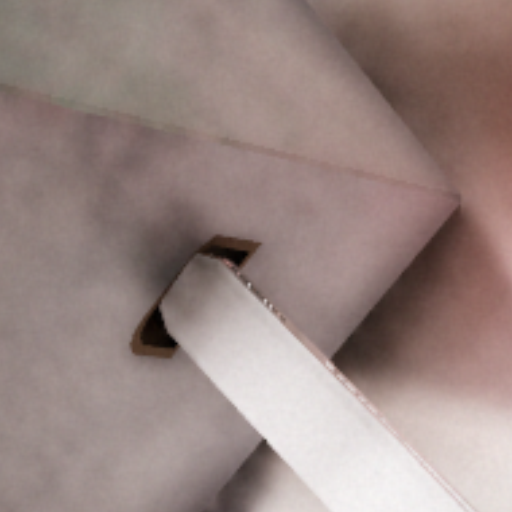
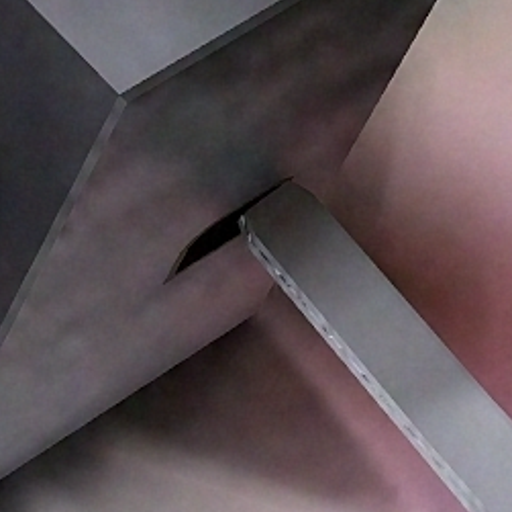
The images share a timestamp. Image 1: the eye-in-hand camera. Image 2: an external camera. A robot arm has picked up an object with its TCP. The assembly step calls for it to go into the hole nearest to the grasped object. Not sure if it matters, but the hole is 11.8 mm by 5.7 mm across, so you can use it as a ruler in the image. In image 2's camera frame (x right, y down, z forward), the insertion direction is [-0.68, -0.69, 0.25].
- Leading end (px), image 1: (182, 280)
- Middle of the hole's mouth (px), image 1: (189, 297)
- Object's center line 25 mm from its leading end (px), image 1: (374, 482)
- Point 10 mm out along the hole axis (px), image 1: (247, 380)
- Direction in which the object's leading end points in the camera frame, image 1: [-0.65, -0.69, 0.31]
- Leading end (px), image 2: (263, 199)
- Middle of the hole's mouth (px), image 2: (230, 226)
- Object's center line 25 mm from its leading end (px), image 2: (460, 419)
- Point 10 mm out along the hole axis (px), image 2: (310, 309)
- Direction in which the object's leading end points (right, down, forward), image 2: [-0.67, -0.74, 0.10]
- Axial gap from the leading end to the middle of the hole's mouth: 0.05 cm
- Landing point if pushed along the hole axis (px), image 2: (259, 194)
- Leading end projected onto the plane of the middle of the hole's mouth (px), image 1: (179, 275)
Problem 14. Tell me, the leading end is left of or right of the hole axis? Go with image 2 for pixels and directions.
Right
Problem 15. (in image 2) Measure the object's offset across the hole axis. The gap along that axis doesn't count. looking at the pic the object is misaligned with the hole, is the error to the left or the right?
to the right
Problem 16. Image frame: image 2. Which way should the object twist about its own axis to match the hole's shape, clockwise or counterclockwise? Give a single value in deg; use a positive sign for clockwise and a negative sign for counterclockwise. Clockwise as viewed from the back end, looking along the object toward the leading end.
-1
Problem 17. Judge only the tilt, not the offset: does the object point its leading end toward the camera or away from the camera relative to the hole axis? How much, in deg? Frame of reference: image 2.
Toward, 9°
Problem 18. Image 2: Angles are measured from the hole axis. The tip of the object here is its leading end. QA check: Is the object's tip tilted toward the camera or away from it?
The tip is tilted 9° toward the camera.
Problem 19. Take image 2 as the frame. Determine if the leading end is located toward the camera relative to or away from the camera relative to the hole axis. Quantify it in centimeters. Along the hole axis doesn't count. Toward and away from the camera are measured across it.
Toward, 0.09 cm
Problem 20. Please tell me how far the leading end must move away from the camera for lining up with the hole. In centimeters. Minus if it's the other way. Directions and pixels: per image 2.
0.09
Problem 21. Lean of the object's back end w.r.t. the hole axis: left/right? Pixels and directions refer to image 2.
Left
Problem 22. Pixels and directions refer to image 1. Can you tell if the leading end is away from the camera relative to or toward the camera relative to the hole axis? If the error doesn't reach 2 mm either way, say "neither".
Toward
